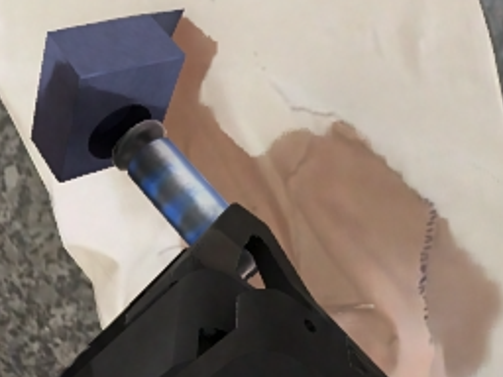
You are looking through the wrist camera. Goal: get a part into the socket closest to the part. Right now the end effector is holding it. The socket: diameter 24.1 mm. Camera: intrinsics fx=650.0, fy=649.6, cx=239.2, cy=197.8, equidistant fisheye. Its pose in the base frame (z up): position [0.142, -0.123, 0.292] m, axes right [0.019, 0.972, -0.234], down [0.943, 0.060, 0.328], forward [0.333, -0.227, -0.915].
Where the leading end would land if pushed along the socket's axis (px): (127, 131)
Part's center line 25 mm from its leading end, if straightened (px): (175, 194)
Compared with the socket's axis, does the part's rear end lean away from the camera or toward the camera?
Away
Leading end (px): (134, 140)
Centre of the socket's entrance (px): (120, 132)
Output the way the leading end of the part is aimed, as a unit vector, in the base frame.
[-0.61, -0.73, -0.30]
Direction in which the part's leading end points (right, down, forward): [-0.66, -0.72, 0.23]
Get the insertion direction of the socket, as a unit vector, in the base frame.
[-0.56, -0.70, -0.45]
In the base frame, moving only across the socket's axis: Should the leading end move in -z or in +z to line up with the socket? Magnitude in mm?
3 mm +z
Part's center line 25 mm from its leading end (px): (182, 195)
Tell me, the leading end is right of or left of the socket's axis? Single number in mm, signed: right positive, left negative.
2
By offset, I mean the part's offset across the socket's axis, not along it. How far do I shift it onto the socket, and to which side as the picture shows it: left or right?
2 mm to the left
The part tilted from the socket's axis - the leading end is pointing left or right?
Left
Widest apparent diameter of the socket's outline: 73 px
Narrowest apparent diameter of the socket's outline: 40 px
